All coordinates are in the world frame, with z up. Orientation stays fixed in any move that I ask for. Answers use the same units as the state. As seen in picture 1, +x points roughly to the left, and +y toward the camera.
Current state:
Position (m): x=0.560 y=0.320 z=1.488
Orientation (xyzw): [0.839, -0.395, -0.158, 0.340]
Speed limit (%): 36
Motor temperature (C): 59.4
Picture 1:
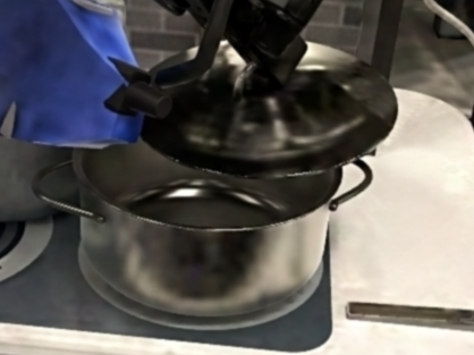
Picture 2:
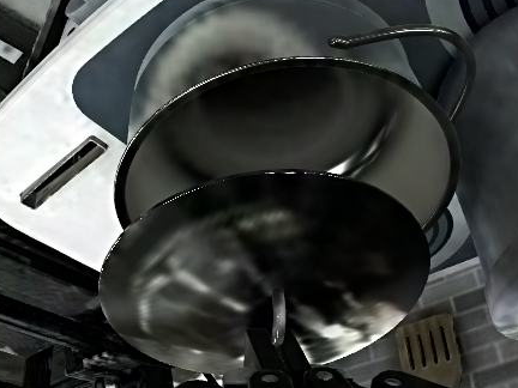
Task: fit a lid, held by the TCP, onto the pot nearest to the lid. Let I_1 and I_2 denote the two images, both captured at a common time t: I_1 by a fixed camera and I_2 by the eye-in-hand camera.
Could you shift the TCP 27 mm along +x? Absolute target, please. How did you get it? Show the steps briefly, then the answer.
Now at x=0.560 y=0.320 z=1.488
Move by x=0.027 y=0.000 z=0.000
x: 0.560 + 0.027 = 0.587
y: 0.320 + 0.000 = 0.320
z: 1.488 + 0.000 = 1.488
Answer: x=0.587 y=0.320 z=1.488

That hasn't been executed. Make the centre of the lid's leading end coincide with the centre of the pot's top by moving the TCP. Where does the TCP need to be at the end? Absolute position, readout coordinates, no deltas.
x=0.584 y=0.330 z=1.466

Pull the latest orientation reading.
[0.839, -0.395, -0.158, 0.340]
